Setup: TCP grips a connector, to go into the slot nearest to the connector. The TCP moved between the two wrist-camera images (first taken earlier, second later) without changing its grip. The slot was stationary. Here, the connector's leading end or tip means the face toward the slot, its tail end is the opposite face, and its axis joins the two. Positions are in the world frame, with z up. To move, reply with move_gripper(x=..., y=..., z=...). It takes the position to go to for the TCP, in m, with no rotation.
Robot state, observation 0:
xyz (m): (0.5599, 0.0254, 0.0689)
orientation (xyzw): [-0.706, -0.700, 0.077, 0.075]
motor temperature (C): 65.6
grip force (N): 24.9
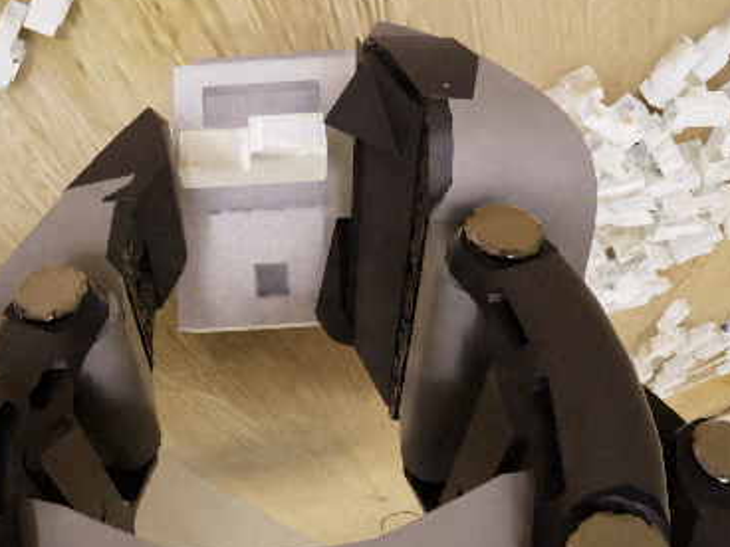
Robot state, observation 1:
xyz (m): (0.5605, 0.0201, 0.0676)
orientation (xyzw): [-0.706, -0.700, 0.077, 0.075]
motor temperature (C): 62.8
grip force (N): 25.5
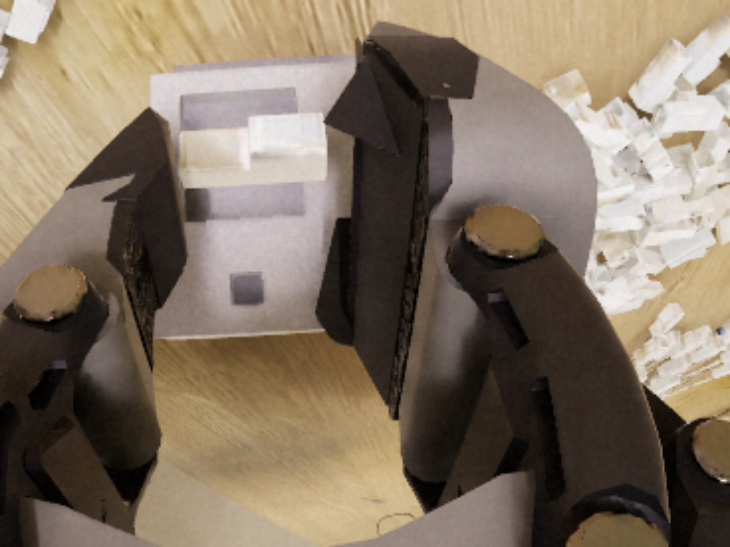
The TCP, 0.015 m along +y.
move_gripper(x=0.5605, y=0.0351, z=0.0676)
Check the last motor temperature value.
62.8 C
